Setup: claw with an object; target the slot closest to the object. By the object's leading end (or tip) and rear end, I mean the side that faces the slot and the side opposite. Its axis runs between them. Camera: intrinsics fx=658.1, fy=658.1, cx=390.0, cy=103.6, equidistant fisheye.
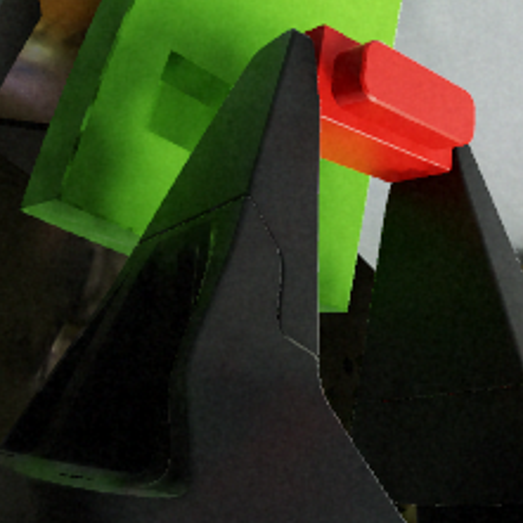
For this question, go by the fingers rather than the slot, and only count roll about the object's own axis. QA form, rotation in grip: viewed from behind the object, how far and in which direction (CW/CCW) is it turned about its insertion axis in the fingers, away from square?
3° CCW

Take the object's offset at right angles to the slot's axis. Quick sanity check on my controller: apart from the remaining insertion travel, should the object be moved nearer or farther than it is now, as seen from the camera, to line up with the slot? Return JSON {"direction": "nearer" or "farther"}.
{"direction": "nearer"}

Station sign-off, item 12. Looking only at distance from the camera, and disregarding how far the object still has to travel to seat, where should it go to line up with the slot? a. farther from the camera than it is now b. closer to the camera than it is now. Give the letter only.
b

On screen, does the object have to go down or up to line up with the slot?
Up

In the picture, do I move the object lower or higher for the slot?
Move it higher in the picture.

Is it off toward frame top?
No

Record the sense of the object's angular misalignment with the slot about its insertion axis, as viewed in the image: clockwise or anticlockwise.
anticlockwise

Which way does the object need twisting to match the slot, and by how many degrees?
Clockwise, 7°

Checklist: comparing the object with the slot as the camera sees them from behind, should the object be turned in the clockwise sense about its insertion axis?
Yes
